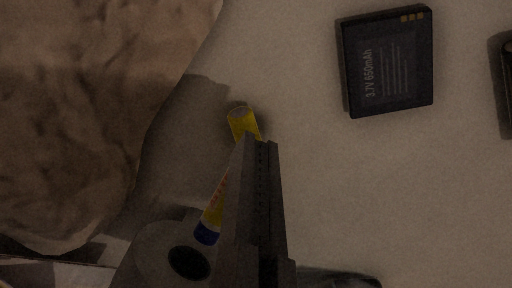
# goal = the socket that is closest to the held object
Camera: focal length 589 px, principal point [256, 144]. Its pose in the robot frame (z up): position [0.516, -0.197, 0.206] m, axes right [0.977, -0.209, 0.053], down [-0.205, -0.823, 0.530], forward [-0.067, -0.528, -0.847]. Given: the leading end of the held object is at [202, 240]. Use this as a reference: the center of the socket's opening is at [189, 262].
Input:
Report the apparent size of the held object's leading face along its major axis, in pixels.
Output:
24

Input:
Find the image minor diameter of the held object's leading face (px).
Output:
13

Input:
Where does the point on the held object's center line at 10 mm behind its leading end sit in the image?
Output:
[213, 221]

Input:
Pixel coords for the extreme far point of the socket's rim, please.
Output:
[196, 251]

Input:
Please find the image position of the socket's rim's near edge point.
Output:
[182, 274]

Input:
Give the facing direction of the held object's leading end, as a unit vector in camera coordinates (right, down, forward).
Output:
[-0.46, 0.81, 0.36]

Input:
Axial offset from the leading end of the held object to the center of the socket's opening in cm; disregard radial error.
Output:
1.09 cm

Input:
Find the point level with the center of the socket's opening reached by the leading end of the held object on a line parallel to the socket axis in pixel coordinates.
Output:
[190, 259]

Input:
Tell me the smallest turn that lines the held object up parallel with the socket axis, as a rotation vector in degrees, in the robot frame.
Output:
[4, -4, 0]

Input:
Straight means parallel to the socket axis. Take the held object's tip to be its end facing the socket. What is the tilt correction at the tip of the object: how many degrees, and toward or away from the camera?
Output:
5.5° away from the camera

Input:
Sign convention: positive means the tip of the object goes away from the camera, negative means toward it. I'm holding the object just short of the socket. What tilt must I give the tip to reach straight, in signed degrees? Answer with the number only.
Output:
5.5

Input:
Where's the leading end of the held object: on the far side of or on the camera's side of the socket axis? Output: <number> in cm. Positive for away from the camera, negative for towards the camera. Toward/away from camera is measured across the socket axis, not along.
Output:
0.20

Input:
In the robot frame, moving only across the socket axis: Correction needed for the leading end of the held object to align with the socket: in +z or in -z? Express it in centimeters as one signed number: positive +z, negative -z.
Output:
0.19
